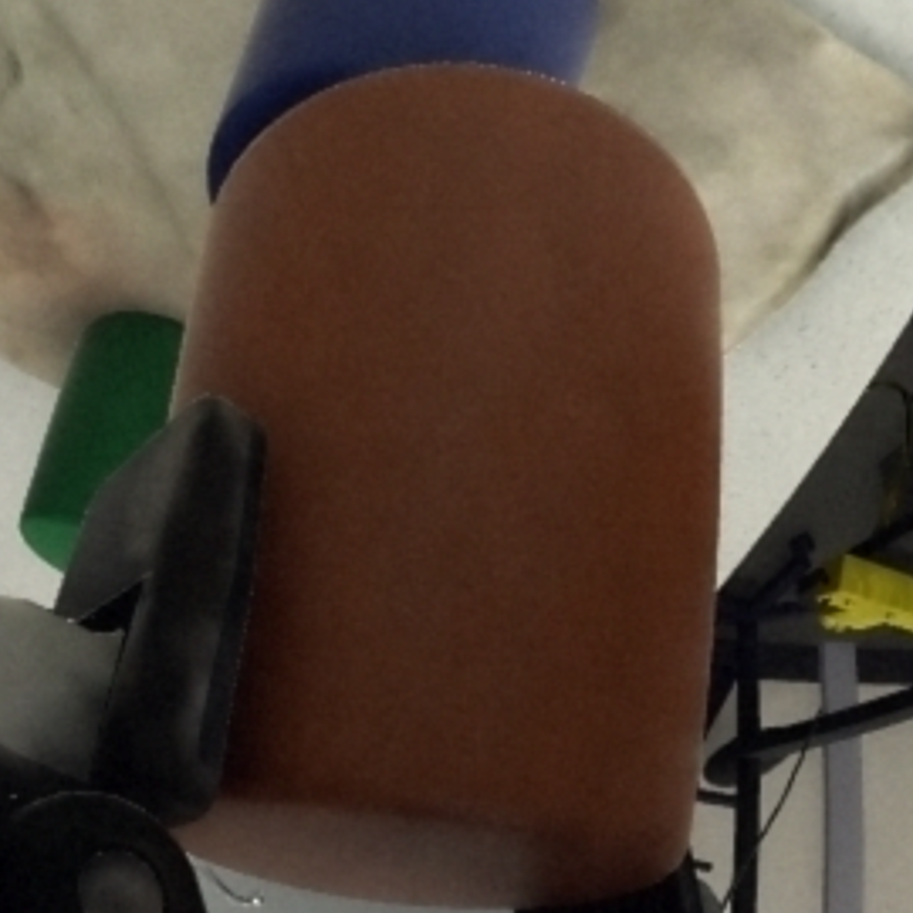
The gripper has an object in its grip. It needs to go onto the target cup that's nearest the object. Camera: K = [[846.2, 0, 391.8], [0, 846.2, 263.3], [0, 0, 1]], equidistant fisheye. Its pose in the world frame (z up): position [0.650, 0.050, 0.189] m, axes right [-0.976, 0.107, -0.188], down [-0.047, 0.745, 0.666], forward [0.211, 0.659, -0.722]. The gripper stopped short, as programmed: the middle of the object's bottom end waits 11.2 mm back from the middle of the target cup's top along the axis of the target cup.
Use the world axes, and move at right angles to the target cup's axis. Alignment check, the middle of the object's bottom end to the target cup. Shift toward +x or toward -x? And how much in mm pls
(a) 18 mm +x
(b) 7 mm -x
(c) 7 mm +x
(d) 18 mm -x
a

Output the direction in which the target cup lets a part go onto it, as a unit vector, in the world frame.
[0.00, 0.00, -1.00]

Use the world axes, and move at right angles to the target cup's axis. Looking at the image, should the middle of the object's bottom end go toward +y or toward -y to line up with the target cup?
-y

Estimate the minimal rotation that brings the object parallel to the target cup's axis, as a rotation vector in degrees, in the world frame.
[-3, 4, 0]

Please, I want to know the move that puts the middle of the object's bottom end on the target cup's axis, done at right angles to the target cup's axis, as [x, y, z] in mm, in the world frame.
[17.5, -5.4, 0.0]

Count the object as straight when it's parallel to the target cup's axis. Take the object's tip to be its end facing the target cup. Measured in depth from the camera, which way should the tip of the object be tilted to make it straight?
Toward the camera

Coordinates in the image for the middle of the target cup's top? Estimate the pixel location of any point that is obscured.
(358, 218)

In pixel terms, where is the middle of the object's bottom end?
(459, 296)

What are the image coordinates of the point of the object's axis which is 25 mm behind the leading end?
(446, 422)

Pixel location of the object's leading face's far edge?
(408, 450)

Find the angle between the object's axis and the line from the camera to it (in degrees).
41.1 deg

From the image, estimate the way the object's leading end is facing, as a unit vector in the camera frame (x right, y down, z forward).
[0.12, -0.62, 0.77]

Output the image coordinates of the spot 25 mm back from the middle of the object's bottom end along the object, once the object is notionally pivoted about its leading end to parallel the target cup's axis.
(433, 428)

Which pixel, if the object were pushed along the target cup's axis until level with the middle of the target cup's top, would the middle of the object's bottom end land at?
(468, 248)
